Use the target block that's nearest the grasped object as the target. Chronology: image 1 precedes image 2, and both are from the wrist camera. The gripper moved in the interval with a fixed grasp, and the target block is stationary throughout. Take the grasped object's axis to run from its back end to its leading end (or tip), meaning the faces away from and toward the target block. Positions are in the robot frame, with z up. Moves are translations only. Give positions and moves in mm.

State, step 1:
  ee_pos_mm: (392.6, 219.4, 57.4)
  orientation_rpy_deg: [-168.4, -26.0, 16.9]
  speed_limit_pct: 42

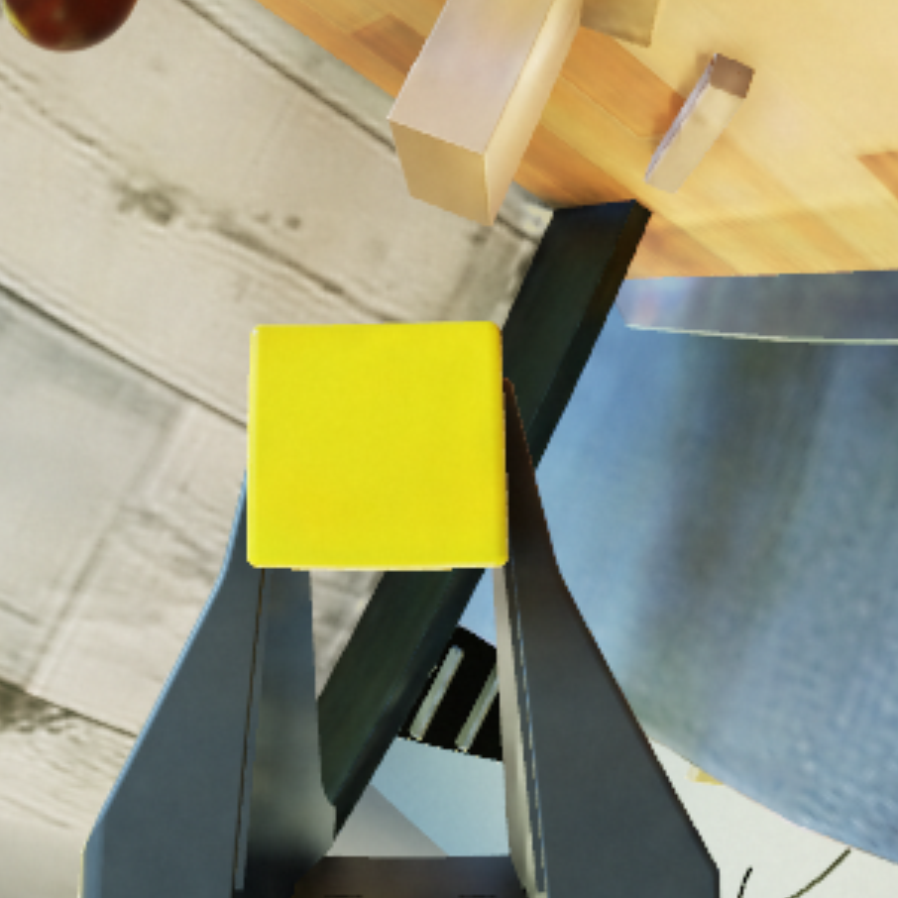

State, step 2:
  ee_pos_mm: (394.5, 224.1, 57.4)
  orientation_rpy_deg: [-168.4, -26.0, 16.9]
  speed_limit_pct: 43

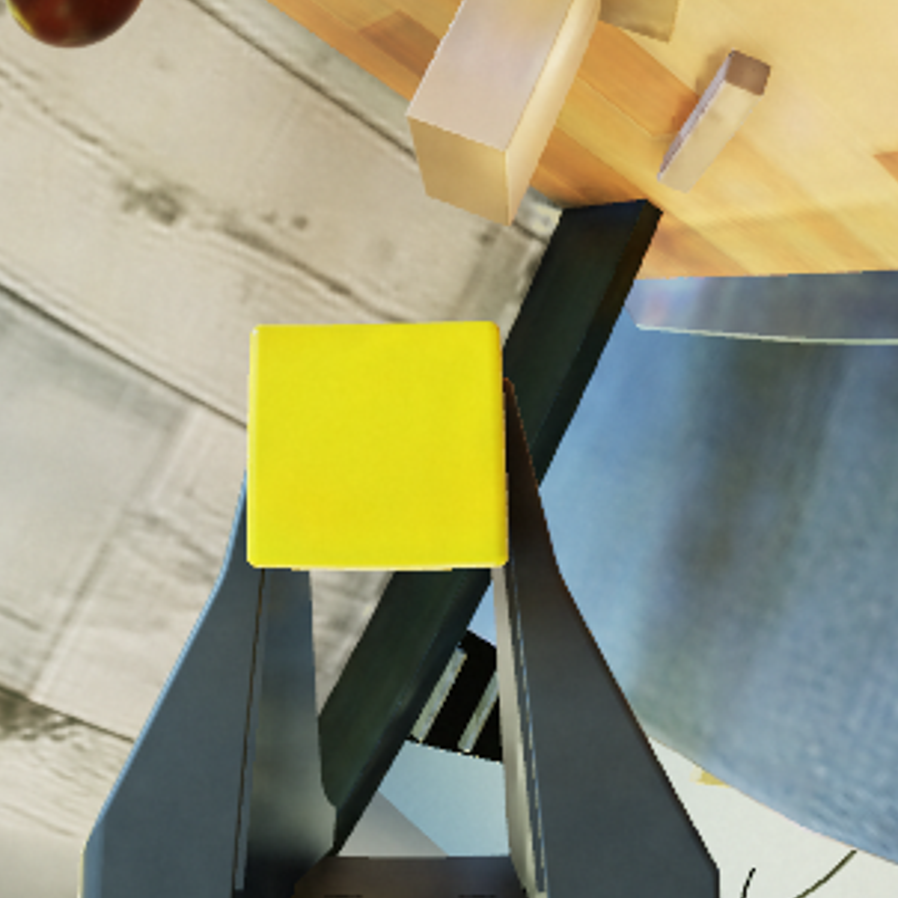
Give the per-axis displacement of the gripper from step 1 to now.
(1.9, 4.7, 0.0)
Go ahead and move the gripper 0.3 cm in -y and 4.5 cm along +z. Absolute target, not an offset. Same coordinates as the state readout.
(394.5, 221.1, 102.4)
